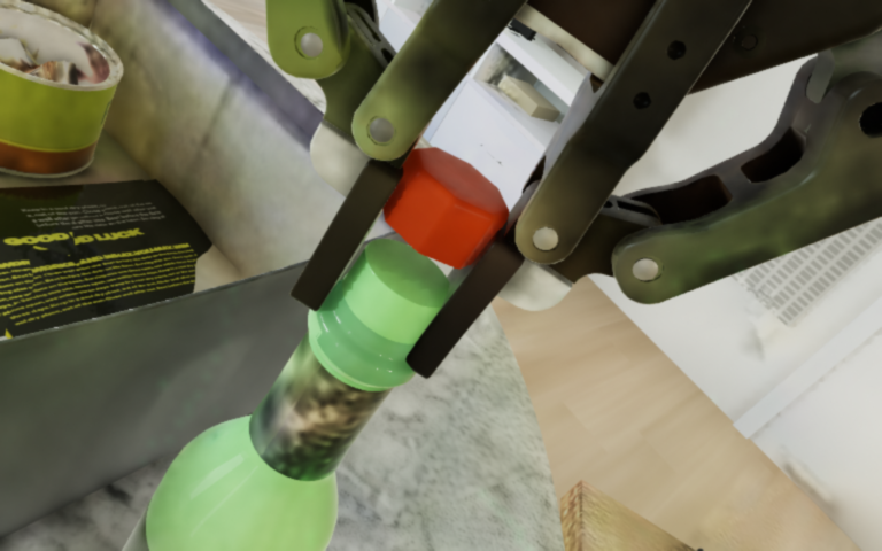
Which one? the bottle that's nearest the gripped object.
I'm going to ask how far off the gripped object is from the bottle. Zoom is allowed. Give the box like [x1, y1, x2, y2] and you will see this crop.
[300, 140, 500, 340]
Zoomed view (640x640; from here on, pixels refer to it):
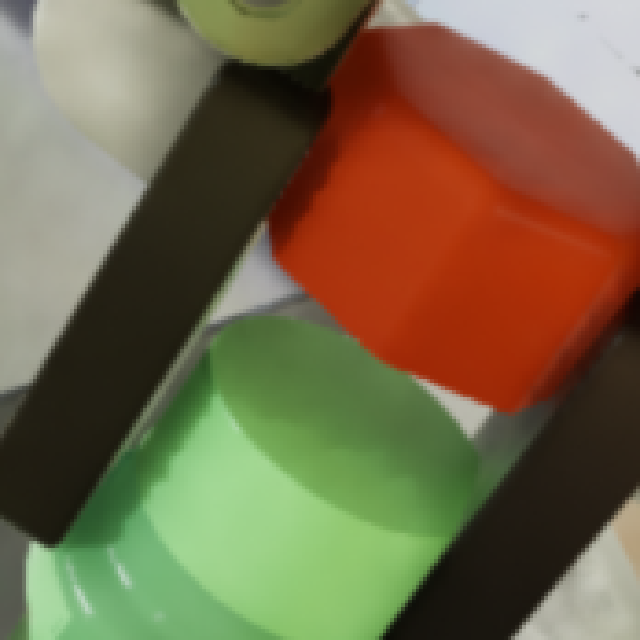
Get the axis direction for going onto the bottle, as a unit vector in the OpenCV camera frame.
[-0.52, 0.72, 0.46]
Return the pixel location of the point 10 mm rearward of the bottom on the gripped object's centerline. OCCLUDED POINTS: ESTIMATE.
(496, 168)
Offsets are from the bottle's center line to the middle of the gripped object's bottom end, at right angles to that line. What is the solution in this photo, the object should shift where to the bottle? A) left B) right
B
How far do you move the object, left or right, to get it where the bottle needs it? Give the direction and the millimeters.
2 mm right
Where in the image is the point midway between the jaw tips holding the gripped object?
(224, 563)
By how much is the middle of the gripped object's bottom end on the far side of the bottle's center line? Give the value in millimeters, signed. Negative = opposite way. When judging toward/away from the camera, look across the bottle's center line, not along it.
2
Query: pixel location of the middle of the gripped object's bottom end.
(416, 286)
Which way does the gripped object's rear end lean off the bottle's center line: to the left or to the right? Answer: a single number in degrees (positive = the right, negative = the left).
0
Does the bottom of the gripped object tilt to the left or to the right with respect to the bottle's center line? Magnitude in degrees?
0 deg
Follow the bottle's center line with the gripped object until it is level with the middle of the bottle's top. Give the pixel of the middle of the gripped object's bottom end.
(341, 397)
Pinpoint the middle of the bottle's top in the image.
(353, 421)
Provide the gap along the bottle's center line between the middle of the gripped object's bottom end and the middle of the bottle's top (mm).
10
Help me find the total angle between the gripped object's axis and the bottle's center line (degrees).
0
